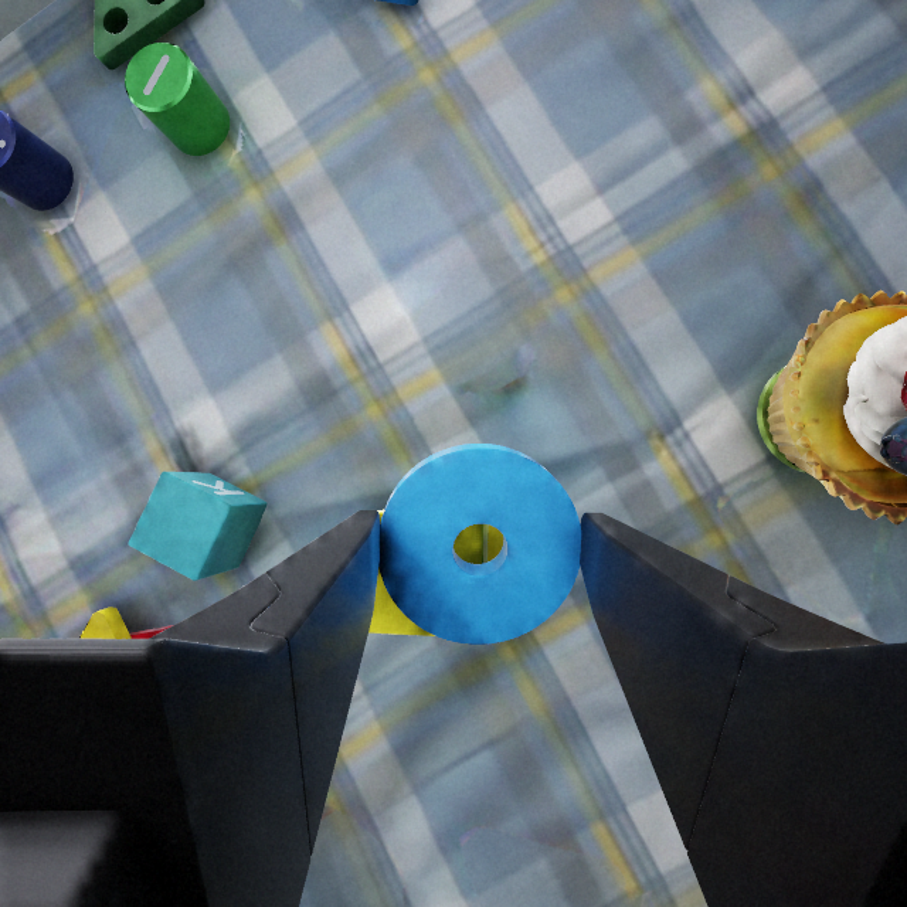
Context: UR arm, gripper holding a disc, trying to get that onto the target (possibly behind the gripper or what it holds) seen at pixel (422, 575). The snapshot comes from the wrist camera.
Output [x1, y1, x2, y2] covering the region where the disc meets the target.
[300, 320, 720, 740]
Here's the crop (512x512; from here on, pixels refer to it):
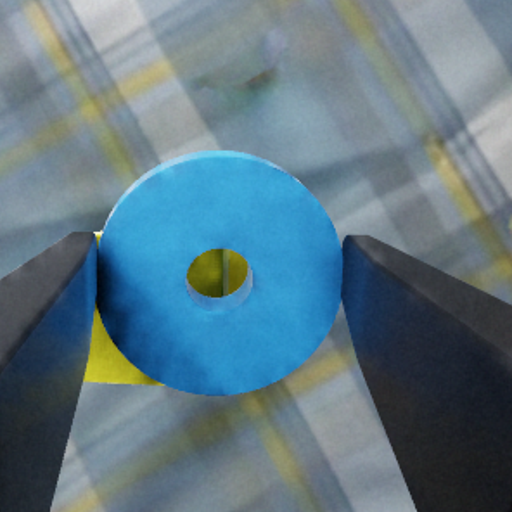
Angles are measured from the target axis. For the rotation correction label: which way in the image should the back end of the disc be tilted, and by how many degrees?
Left, 8°
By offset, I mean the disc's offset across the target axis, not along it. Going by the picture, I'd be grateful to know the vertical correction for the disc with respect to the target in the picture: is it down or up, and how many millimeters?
Down, 10.0 mm
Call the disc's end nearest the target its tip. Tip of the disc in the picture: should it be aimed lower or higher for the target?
lower
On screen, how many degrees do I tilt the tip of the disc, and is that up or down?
14°, down
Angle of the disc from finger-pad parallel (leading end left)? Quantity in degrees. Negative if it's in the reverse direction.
0
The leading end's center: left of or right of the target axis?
Right
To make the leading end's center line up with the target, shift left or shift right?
Left
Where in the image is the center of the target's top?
(148, 310)
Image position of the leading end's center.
(216, 266)
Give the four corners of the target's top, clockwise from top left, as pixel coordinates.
(78, 233), (225, 239), (221, 391), (72, 381)
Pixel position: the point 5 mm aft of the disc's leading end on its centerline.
(218, 275)
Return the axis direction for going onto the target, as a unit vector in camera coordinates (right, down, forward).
[0.11, 0.06, 0.99]
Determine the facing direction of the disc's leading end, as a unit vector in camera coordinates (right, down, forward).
[-0.03, -0.18, 0.98]
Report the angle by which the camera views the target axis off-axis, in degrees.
14°
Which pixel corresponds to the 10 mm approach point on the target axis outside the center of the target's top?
(139, 320)
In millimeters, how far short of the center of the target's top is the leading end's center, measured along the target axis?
Can't tell exactly from nearly end-on: roughly 0 to 13 mm. A side view would settle it.
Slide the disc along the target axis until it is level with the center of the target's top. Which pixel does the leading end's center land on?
(219, 261)
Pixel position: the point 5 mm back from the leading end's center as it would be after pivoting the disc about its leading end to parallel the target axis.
(214, 269)
